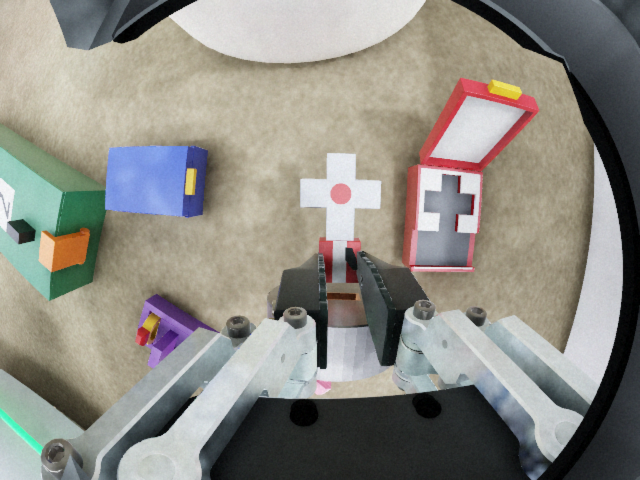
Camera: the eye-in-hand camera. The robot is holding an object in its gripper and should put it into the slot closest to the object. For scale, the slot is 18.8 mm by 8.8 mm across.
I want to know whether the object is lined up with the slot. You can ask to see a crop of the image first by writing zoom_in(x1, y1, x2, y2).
zoom_in(220, 100, 460, 340)
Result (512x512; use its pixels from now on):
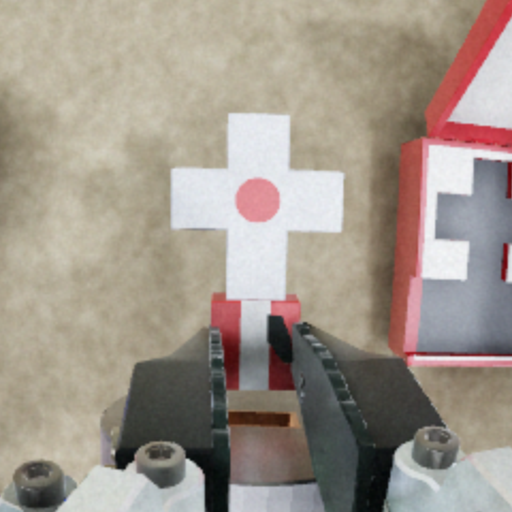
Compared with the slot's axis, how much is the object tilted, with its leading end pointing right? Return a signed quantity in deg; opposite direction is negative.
1.2
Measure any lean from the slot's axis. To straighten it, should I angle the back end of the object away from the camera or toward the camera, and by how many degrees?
Away from the camera, 4.9 degrees
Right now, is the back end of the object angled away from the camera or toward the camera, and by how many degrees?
Toward the camera, 4.9 degrees
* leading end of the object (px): [252, 383]
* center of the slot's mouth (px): [249, 418]
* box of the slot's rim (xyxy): [205, 410, 294, 426]
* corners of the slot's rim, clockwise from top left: [207, 410], [290, 412], [294, 426], [205, 423]
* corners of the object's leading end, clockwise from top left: [211, 376], [292, 377], [296, 390], [210, 390]
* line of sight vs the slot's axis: 70.1°
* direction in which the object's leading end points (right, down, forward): [-0.01, 0.97, 0.24]
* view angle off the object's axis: 68.4°
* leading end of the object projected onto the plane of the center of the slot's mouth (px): [250, 419]
